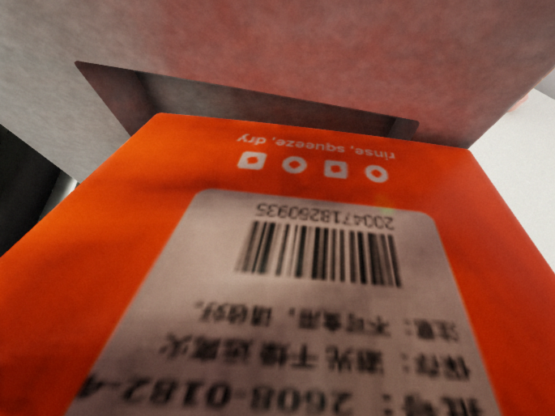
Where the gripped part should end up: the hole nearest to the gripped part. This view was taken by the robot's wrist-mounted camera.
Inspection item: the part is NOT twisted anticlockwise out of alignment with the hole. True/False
False

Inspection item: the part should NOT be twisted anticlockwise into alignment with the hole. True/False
True

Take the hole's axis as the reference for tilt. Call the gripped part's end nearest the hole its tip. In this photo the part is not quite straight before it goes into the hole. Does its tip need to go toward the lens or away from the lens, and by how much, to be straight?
Toward the lens, 2°

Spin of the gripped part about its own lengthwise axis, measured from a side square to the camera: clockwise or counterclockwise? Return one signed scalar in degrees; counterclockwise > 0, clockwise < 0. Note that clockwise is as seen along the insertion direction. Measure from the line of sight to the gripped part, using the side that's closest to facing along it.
-4

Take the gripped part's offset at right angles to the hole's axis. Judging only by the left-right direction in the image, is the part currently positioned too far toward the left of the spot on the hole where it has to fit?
No

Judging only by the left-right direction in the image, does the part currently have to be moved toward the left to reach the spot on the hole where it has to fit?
Yes

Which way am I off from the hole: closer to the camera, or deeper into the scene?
Deeper into the scene.

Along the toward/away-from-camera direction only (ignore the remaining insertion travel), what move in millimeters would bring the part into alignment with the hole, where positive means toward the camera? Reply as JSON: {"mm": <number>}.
{"mm": 3}

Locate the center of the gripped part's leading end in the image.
[312, 190]

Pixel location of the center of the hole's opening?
[265, 169]

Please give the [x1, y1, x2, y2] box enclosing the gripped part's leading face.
[165, 112, 459, 232]

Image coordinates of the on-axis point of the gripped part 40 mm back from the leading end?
[299, 358]

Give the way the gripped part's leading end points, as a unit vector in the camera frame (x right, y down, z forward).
[0.06, -0.78, 0.62]

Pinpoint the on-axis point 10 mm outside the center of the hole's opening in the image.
[258, 196]

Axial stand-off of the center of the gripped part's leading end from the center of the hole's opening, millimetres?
3 mm

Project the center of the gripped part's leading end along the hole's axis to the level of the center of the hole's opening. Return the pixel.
[312, 184]
